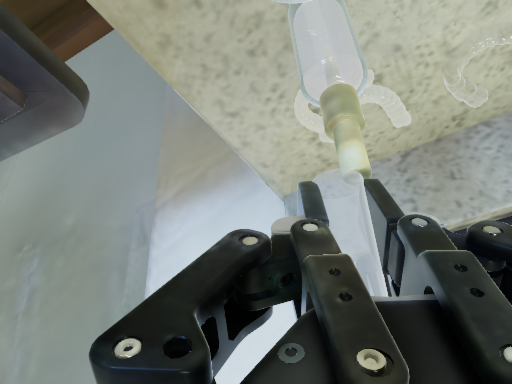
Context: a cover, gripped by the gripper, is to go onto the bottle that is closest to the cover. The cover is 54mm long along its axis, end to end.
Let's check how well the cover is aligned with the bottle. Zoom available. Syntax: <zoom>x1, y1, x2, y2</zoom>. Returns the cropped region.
<zoom>240, 140, 390, 290</zoom>
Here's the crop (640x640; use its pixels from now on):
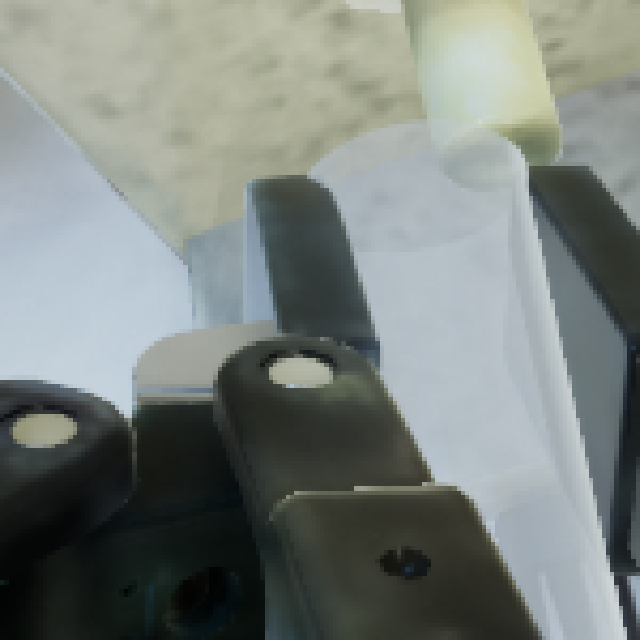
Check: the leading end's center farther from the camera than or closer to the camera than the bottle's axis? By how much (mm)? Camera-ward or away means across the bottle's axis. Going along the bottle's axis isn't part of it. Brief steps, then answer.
Leading end at (411, 189), bottle at (501, 159)
Gap along the axis ≈ 4.4 mm
Pushed straight on, it lands at (404, 153)
Its miss has a component of 27.3 px closer to the camera
Scale that way ≈ 6.19 px/mm
Offset = 27.3 / 6.19 = 4.4 mm
So: 4.4 mm closer
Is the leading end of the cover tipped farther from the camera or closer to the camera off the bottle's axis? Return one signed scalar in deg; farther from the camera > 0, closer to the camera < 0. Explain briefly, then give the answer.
Leading end at (411, 189)
30 mm back along its center line: (463, 475)
If it were straight, that would be at (469, 472)
The difference has a component of 1.8 px farther from the camera
At about 5.44 px/mm, that's 1.8 / 5.44 = 0.3 mm
Its tail end leans asin(0.3 / 30) = 1° that way, so its leading end points closer to the camera
So: -1
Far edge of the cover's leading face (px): (427, 249)
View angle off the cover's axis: 55 deg
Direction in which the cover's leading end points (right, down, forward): [-0.03, -0.82, 0.58]
